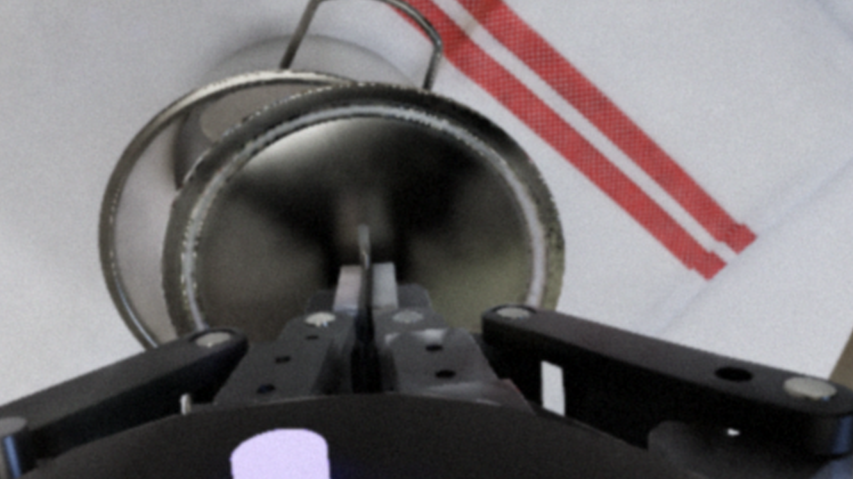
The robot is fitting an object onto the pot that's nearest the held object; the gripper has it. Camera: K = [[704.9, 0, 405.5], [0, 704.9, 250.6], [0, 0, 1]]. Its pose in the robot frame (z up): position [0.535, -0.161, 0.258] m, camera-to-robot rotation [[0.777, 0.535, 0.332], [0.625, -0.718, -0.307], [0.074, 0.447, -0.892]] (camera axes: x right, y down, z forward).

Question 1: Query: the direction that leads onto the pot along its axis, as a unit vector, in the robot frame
[0.00, 0.00, -1.00]

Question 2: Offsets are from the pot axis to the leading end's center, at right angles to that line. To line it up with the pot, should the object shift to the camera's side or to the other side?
the camera's side

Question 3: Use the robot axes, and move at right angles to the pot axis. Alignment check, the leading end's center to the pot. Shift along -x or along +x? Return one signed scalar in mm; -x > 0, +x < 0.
16.0

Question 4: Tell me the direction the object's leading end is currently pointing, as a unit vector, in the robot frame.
[0.00, -0.02, -1.00]

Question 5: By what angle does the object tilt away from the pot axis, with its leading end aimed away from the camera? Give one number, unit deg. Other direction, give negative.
1

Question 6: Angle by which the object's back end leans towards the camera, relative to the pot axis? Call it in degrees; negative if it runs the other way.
1

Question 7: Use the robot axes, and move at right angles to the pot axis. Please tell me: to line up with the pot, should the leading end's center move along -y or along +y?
-y

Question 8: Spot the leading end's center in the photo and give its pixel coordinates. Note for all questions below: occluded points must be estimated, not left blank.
(367, 278)

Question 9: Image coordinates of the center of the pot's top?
(297, 263)

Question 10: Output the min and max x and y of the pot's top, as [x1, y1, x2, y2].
[97, 68, 487, 414]

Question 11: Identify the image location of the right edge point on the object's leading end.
(534, 283)

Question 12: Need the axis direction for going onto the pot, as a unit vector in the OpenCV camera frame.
[-0.07, -0.45, 0.89]

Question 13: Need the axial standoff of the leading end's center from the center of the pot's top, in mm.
1.6

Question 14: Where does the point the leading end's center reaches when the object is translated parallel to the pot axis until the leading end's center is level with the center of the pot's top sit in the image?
(366, 275)

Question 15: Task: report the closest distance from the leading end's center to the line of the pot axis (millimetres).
17.7
